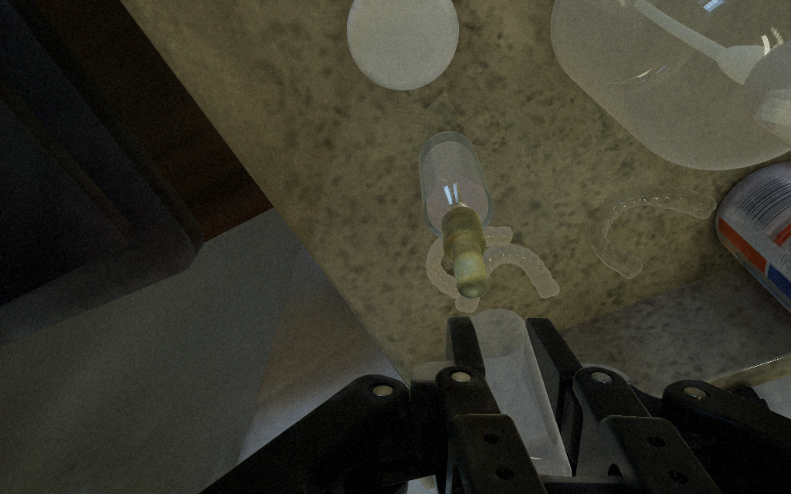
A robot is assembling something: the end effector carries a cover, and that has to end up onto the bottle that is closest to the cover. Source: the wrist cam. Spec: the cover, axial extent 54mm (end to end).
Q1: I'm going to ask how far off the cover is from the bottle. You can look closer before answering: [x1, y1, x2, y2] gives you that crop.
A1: [350, 180, 640, 470]
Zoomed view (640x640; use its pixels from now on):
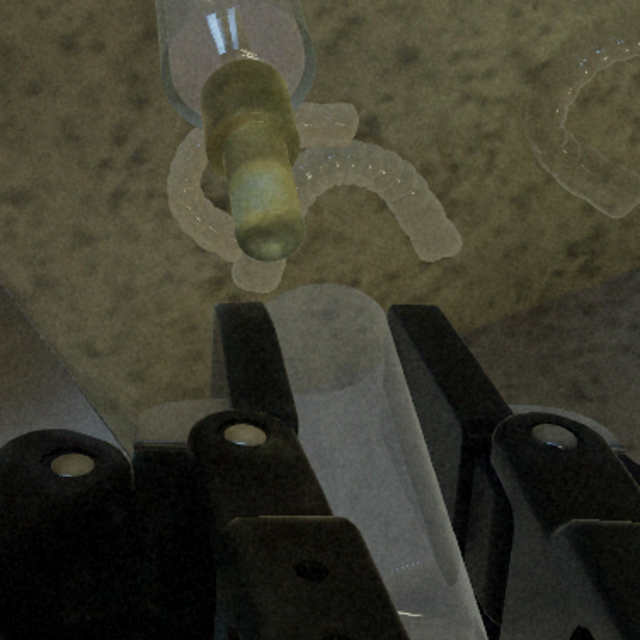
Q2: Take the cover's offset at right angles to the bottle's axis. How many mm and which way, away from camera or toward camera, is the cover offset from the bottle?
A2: 3.6 mm toward the camera.
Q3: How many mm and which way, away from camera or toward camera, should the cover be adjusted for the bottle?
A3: 3.6 mm away from the camera.
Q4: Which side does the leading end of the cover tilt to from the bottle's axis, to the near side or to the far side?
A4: Far side
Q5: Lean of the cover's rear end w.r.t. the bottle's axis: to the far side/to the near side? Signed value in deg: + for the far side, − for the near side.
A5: -2
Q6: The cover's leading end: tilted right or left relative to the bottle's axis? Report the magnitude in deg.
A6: 1° left
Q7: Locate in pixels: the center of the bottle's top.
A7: [271, 237]
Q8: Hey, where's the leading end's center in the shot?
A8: [317, 340]
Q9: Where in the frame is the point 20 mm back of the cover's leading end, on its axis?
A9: [341, 438]
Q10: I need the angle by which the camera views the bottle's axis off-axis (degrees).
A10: 37
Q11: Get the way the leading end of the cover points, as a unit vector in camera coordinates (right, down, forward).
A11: [0.01, -0.50, 0.87]
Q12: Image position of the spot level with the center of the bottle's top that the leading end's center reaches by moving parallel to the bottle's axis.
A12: [289, 216]
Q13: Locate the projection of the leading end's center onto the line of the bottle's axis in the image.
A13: [295, 363]
